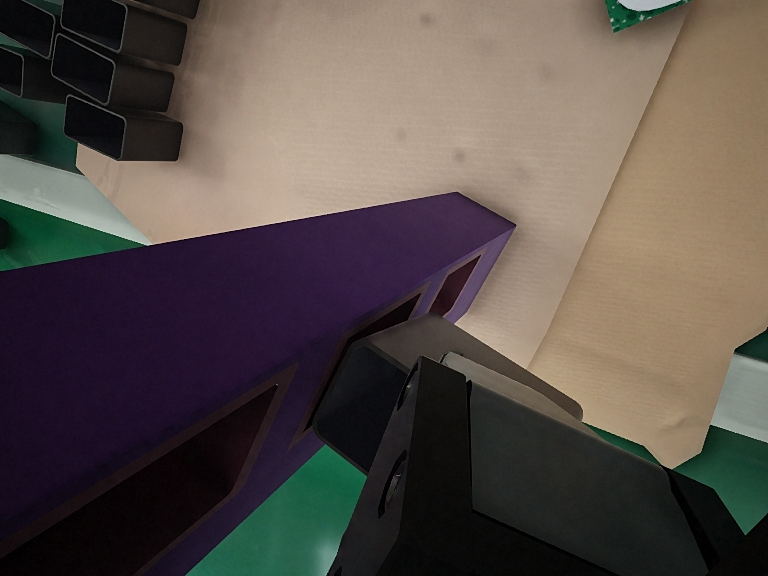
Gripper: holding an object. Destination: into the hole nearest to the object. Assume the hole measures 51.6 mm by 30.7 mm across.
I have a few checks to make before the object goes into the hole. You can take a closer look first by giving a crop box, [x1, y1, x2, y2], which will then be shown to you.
[230, 240, 490, 500]
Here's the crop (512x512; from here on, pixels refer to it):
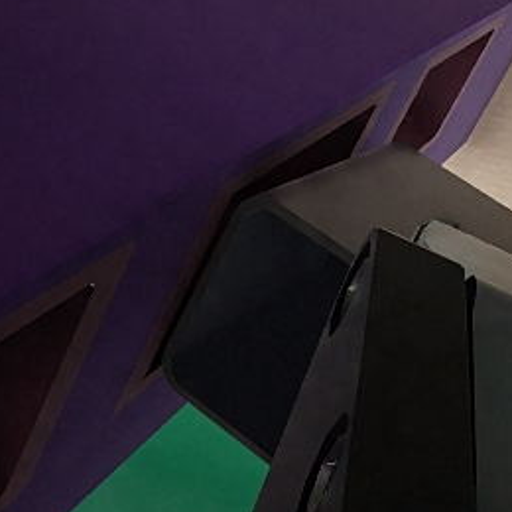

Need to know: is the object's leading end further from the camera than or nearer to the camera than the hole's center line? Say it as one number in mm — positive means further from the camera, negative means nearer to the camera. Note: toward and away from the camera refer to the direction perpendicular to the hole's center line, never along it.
-5.0

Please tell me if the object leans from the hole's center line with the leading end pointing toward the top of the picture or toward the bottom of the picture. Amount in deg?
1 deg up
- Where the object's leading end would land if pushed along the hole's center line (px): [265, 224]
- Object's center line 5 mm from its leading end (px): [313, 257]

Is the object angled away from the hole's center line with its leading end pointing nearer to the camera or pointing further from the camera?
Further
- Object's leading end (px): [285, 238]
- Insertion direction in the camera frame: [-0.82, -0.52, 0.25]
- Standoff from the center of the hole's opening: 3.4 mm

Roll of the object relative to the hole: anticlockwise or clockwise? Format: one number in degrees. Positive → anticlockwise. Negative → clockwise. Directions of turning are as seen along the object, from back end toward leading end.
-6
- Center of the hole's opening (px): [273, 225]
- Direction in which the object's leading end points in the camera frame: [-0.80, -0.51, 0.31]
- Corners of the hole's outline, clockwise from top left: [232, 193], [379, 101], [301, 247], [142, 380]
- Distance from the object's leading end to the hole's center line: 5.0 mm
